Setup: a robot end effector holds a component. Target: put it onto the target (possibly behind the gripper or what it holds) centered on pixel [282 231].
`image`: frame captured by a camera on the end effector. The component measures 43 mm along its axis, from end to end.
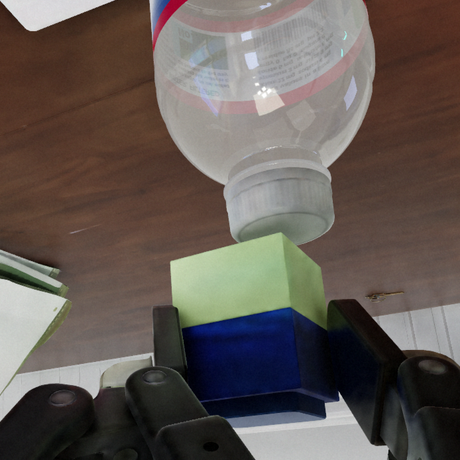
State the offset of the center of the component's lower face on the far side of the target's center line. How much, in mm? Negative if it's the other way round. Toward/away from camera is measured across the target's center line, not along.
5.2
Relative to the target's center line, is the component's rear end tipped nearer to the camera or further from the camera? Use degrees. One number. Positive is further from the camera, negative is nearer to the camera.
0
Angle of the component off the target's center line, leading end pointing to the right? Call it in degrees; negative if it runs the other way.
1
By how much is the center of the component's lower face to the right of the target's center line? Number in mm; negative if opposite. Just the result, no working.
-10.5
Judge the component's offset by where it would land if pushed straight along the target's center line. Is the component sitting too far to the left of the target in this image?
Yes
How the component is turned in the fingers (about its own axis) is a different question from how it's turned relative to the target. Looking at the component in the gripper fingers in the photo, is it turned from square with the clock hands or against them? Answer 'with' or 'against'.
against
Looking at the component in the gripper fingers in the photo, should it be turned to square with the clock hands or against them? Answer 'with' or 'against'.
with
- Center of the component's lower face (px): (247, 263)
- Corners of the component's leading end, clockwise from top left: (169, 260), (281, 231), (321, 266), (220, 289)
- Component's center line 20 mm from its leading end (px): (254, 333)
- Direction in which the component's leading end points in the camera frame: [-0.04, -0.95, 0.32]
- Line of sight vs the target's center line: 68 degrees
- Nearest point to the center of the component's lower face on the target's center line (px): (285, 252)
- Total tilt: 1 degree
